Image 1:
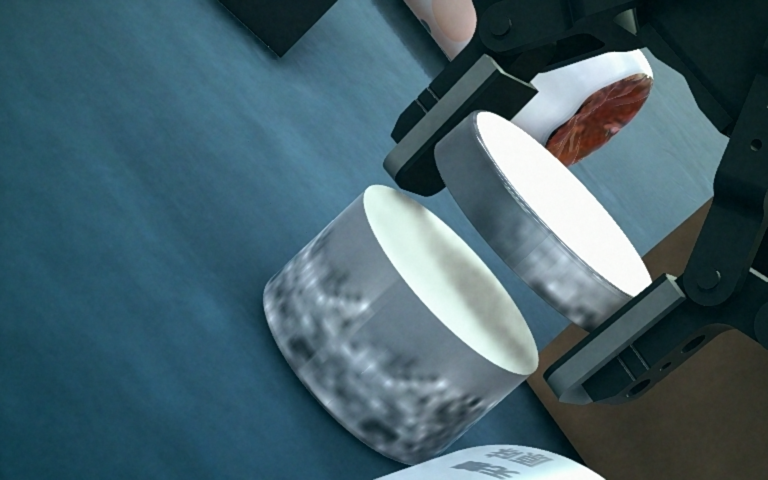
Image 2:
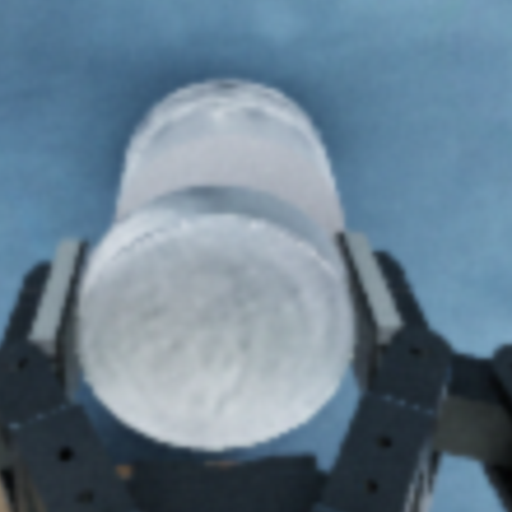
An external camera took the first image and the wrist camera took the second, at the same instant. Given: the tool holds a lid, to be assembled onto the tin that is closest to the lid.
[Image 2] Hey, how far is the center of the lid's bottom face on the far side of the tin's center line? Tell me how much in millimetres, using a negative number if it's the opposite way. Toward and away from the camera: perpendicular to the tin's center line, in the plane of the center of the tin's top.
3.7
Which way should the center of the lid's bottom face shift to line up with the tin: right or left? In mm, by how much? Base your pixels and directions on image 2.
right, 4.0 mm
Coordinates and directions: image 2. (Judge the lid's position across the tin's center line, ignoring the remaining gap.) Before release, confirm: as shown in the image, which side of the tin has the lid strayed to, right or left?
Left
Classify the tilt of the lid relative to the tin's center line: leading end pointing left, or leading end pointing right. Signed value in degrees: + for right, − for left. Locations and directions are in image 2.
-1.0
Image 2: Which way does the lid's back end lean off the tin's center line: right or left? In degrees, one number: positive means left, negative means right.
-1.0
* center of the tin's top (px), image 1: [452, 277]
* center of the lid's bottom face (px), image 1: [527, 238]
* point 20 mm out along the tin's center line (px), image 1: [513, 222]
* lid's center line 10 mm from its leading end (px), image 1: [558, 210]
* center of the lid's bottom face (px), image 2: [214, 303]
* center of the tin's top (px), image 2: [229, 240]
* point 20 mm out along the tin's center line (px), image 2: [232, 290]
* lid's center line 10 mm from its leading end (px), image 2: [216, 332]
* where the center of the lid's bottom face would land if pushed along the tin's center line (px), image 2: [213, 254]
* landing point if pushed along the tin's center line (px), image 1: [468, 292]
